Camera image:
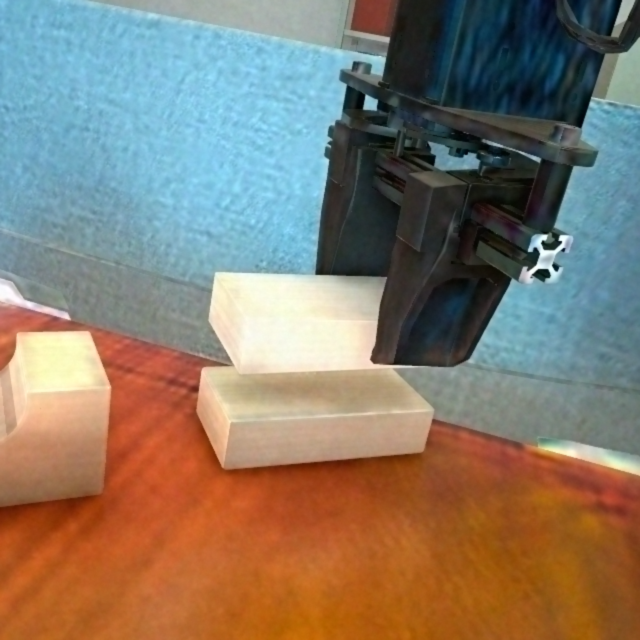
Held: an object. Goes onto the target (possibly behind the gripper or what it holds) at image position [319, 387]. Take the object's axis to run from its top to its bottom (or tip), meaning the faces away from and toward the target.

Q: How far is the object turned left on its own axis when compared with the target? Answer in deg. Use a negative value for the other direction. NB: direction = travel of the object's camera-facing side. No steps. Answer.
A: -0.7
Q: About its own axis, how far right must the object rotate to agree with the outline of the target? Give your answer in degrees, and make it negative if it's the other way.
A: -0.7
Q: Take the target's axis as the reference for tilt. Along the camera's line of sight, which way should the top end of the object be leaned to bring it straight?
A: Away from the camera
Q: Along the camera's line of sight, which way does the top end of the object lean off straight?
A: Toward the camera
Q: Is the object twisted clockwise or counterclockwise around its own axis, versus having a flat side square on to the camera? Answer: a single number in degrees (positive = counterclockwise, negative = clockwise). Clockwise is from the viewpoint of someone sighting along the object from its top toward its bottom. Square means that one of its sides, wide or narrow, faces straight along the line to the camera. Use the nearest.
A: 29.8
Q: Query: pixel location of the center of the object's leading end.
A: [328, 343]
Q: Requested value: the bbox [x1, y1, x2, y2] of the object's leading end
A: [207, 319, 447, 375]
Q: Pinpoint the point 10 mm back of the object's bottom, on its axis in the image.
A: [335, 311]
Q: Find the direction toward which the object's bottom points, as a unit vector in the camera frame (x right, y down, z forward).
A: [-0.19, 0.89, 0.40]
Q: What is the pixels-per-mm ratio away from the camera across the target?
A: 1.6
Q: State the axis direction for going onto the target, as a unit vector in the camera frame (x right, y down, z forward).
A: [-0.18, 0.92, 0.35]
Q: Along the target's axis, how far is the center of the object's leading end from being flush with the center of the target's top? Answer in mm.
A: 13.8 mm
